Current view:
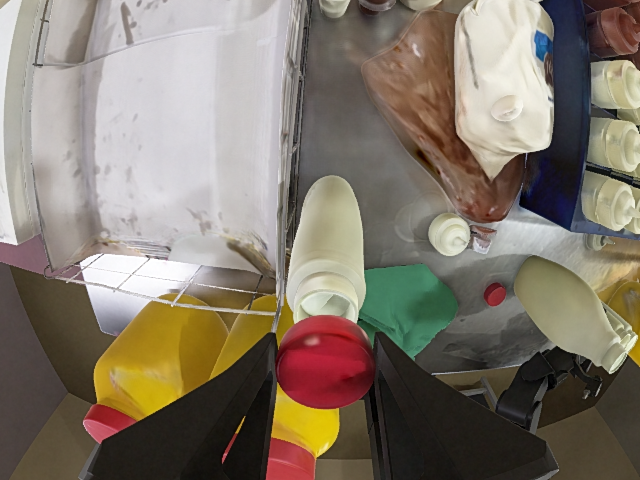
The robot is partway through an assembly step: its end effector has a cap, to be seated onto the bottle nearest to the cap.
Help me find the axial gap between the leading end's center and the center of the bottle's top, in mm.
30 mm
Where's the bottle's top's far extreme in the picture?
(325,342)
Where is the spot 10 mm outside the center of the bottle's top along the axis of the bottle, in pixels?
(325,329)
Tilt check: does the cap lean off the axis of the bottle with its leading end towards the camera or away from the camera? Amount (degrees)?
away, 10°
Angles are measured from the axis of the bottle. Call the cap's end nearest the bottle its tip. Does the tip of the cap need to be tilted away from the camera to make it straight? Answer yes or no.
no
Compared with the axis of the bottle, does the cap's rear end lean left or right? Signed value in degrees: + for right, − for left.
0
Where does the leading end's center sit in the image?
(325,355)
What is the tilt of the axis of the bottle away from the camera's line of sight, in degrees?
36°
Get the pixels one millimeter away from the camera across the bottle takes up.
1.6
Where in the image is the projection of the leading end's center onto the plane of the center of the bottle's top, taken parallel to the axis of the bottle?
(325,313)
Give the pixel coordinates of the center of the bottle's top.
(325,317)
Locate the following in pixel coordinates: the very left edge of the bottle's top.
(292,317)
